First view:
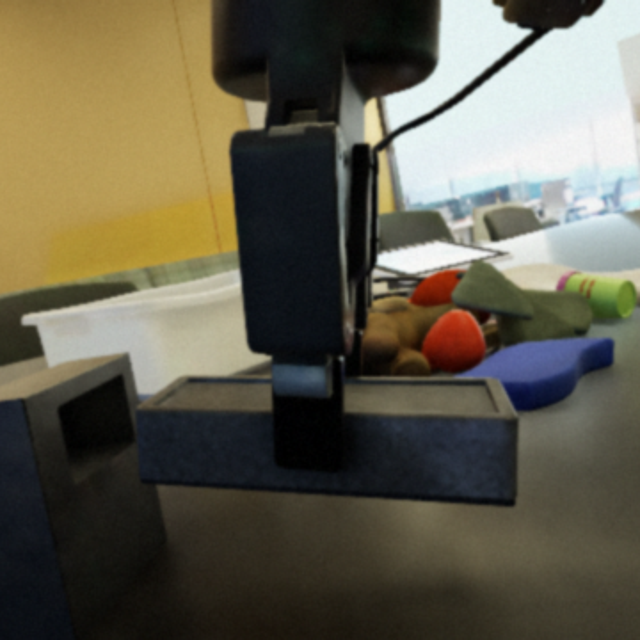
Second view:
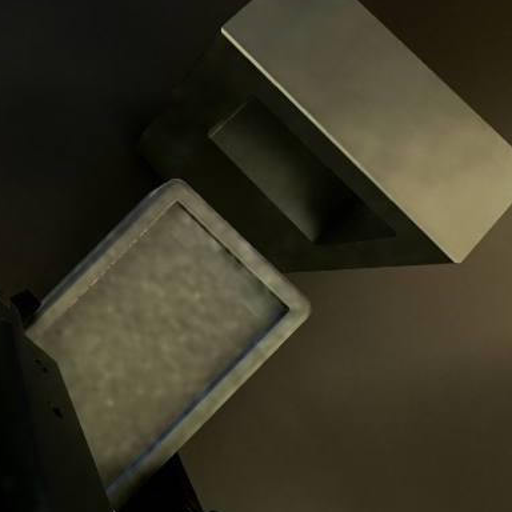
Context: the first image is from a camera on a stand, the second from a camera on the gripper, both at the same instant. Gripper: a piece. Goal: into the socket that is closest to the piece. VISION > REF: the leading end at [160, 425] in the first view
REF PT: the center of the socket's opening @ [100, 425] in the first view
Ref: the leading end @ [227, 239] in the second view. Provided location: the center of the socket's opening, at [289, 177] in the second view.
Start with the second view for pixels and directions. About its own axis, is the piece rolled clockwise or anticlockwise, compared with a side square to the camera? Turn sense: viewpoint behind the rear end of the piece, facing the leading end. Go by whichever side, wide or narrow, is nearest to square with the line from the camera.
Clockwise
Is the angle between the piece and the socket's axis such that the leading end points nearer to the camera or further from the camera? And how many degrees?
Nearer, 8 deg
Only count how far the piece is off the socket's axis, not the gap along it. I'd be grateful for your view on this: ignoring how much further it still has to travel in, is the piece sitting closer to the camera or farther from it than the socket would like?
farther
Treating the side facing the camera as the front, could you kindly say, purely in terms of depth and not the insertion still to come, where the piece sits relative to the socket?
Behind it
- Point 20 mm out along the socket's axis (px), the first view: [144, 420]
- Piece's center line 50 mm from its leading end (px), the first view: [286, 429]
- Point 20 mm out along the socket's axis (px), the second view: [244, 222]
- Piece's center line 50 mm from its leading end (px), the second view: [106, 361]
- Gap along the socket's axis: 26.0 mm
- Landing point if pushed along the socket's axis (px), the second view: [284, 181]
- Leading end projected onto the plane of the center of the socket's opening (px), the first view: [102, 431]
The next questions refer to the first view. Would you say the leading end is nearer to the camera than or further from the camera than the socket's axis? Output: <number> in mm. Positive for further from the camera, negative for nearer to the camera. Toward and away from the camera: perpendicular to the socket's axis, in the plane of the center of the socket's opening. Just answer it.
1.2
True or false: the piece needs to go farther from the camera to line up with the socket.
False
